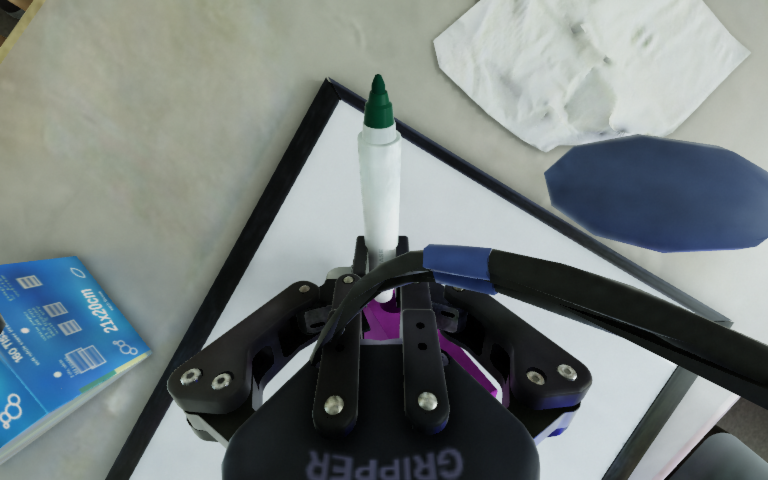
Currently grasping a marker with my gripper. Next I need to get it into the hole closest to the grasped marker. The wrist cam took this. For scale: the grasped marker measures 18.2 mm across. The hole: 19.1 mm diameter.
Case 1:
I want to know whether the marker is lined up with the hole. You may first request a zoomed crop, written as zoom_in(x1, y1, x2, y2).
zoom_in(300, 190, 450, 340)
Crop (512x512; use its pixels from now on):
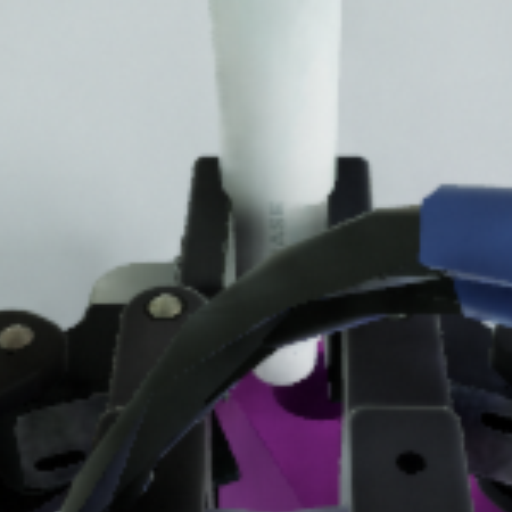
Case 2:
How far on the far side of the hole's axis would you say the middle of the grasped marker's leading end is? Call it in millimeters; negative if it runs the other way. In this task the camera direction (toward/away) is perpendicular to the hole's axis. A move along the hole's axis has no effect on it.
4
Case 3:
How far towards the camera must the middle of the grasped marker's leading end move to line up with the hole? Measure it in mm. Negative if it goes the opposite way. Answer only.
4
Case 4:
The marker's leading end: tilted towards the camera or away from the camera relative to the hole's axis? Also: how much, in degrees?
Away, 16 degrees
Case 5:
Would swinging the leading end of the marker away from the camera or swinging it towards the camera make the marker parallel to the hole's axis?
Towards
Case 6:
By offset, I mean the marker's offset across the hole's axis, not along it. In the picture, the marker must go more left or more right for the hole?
More right
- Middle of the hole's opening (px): (320, 385)
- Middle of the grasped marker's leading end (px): (281, 358)
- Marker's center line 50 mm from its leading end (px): (278, 182)
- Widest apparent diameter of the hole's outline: 99 px
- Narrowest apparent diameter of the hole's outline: 67 px
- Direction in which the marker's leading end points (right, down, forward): [0.01, 0.69, 0.72]
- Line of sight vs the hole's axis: 48 degrees
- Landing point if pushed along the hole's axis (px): (281, 370)
